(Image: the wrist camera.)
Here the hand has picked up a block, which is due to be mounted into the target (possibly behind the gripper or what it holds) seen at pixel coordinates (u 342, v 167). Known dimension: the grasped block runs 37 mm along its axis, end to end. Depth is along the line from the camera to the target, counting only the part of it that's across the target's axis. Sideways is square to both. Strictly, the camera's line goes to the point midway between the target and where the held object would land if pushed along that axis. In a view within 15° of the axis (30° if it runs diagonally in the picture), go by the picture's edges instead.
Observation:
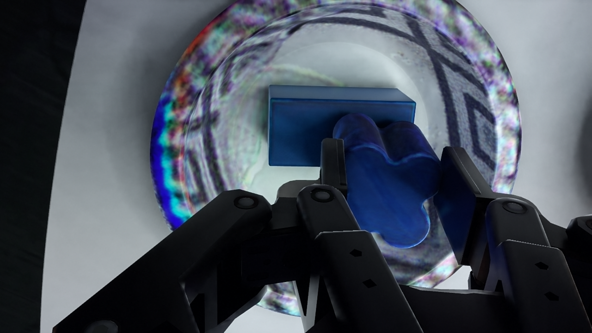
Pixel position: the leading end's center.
(372, 159)
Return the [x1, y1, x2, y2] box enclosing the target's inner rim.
[182, 3, 495, 299]
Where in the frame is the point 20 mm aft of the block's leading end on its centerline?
(378, 179)
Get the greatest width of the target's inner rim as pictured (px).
316
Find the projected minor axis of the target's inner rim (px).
290
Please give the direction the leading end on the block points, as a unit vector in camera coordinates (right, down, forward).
[0.03, -0.38, 0.92]
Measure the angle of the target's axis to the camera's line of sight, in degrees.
22
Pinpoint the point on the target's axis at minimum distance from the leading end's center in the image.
(343, 169)
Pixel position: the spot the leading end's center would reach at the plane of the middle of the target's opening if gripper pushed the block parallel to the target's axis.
(371, 157)
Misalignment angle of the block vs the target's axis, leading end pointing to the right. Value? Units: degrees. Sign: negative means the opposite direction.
+6
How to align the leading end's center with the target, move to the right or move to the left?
Left
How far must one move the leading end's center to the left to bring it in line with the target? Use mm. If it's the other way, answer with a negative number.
+12.4
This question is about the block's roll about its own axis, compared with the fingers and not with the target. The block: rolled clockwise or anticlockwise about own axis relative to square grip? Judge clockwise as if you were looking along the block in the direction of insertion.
Clockwise
